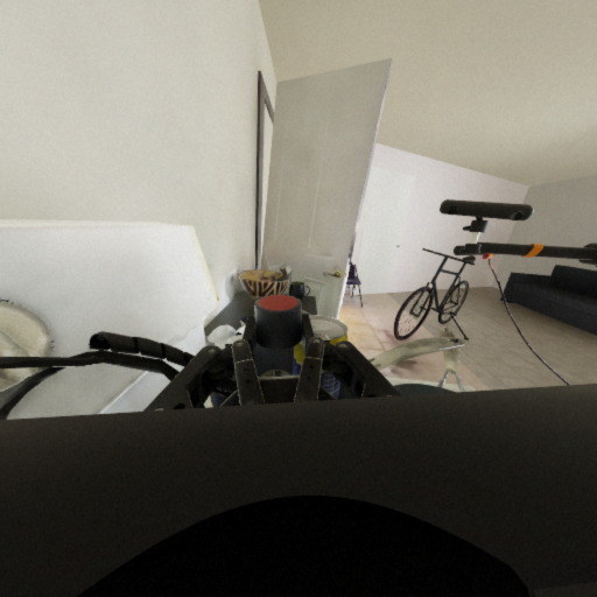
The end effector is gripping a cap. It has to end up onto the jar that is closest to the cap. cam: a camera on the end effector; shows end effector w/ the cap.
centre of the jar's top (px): (276, 380)
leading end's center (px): (279, 335)
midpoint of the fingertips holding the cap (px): (278, 322)
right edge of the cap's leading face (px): (302, 335)
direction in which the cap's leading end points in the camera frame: [-0.02, 0.93, 0.37]
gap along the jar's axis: 48.5 mm
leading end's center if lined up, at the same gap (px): (279, 336)
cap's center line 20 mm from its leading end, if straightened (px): (280, 316)
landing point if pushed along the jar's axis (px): (276, 378)
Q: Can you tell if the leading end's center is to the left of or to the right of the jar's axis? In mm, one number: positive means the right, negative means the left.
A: 0.0
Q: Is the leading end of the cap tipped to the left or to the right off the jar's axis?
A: right
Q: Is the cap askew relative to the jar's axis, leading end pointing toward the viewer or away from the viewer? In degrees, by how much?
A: away, 3°
